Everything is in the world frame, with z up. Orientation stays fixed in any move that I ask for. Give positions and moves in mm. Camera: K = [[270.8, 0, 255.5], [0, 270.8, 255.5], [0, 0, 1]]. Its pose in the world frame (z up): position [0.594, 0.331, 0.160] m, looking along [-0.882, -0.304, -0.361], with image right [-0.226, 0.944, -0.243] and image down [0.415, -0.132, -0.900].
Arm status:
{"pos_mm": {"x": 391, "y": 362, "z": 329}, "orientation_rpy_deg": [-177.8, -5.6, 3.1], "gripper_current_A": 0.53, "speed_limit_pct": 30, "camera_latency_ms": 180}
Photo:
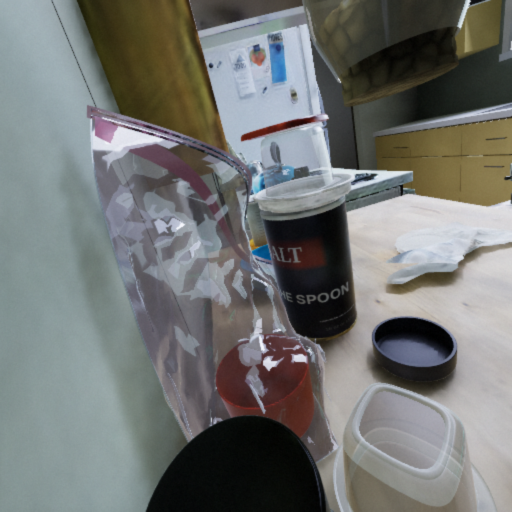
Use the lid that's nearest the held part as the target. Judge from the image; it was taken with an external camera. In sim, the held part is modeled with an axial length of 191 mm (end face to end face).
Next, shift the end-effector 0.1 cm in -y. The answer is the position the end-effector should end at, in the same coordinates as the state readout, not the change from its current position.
{"x": 391, "y": 361, "z": 329}
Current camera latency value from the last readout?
180 ms
